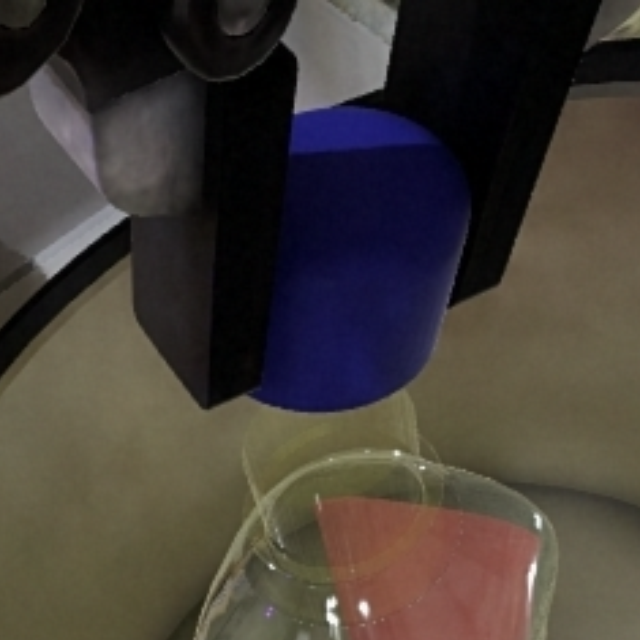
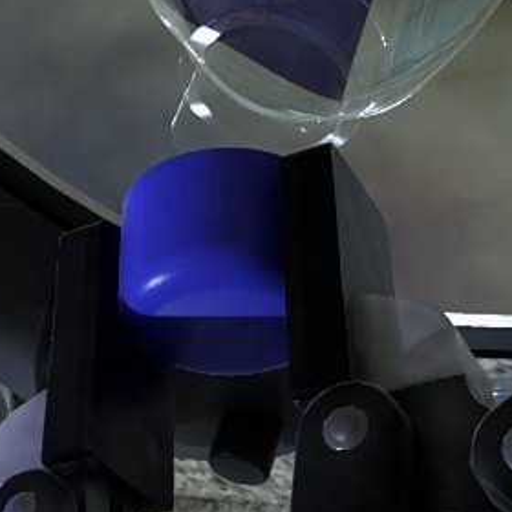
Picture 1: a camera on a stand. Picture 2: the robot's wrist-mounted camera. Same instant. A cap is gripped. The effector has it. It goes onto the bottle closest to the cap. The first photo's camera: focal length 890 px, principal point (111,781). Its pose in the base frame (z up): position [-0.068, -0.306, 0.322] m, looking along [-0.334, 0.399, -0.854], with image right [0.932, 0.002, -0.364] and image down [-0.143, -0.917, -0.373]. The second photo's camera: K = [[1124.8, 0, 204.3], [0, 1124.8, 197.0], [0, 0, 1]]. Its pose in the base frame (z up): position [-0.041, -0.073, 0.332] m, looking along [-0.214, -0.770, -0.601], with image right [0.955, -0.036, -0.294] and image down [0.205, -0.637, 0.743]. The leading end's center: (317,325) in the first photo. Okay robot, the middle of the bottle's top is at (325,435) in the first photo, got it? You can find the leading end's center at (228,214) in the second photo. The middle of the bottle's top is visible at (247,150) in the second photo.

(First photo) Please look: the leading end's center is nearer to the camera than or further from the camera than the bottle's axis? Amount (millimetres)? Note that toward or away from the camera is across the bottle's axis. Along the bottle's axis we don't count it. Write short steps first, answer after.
The first photo: leading end at (317,325), bottle at (325,435)
The second photo: leading end at (228,214), bottle at (247,150)
Let g be the gap along the axis, d the offset away from the first photo's camera, and s the offset to the right in the first photo
s ≈ 2.0 mm
In the first photo it looks 13.9 mm out along the axis: 0.69 g + 0.72 d - 0.01 s = 13.9
In the second photo it looks 9.7 mm out along the axis: 0.77 g - 0.61 d - 0.19 s = 9.7
Solving: g = 16.1 mm, d = 3.9 mm
Answer: further, 3.9 mm
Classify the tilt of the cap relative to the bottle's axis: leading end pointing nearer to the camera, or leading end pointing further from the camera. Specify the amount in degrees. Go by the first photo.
further, 3°
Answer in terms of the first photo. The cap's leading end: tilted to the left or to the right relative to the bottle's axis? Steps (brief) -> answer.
Leading end at (317,325)
20 mm back along its center line: (340,176)
If it were straight, that would be at (288,184)
The difference has a component of 52.9 px to the right
At about 9.46 px/mm, that's 52.9 / 9.46 = 5.6 mm
Its tail end leans asin(5.6 / 20) = 16° that way, so its leading end points to the left
Answer: left
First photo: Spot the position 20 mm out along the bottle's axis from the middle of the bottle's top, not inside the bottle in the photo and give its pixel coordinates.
(301,326)
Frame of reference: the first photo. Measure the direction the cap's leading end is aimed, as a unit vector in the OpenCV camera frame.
[0.09, 0.37, 0.92]
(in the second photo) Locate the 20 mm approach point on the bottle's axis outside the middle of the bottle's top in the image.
(210,247)
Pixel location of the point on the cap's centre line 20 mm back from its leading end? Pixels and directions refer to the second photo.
(229,331)
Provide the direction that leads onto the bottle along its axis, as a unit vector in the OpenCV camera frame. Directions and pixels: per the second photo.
[0.29, -0.74, 0.60]
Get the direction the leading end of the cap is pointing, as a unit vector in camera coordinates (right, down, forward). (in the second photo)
[0.01, -0.79, 0.61]
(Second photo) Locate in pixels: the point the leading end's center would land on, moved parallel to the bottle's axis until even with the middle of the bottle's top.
(258,136)
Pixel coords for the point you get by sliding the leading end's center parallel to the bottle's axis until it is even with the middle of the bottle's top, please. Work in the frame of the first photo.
(335,412)
